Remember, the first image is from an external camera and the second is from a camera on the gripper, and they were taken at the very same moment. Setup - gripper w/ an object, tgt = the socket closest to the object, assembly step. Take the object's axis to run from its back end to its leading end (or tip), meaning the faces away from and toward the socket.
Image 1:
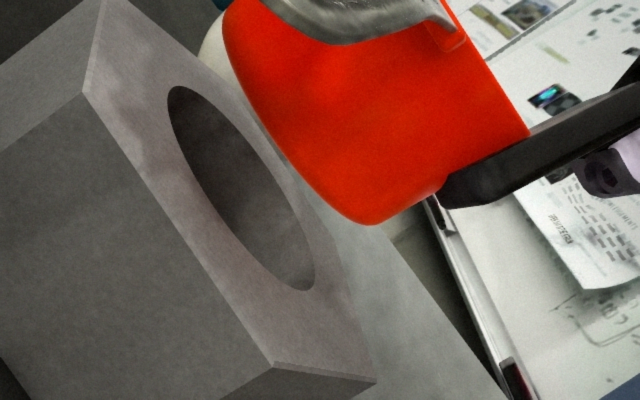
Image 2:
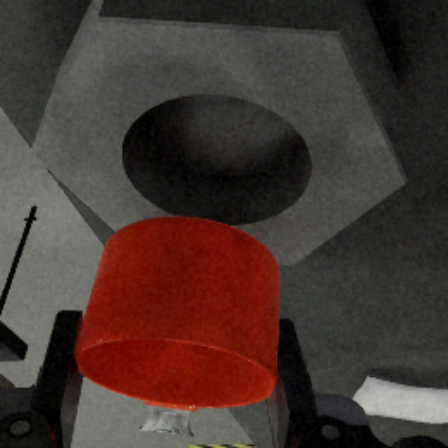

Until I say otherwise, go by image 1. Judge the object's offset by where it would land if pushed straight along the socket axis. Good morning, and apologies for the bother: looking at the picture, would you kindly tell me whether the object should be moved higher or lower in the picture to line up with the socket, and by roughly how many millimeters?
Lower, by 5.1 mm
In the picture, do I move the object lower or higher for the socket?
Move it lower in the picture.
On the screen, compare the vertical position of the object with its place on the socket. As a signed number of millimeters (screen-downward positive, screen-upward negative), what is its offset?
-5.1 mm
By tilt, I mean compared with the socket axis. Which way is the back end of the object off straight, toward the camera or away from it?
Toward the camera, by 4°.
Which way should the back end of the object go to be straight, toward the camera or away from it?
Away from the camera, by 4°.
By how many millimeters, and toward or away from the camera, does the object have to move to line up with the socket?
16.8 mm away from the camera.
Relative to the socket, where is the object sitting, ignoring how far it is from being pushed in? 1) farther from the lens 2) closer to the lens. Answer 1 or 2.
2
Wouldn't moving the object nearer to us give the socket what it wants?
No
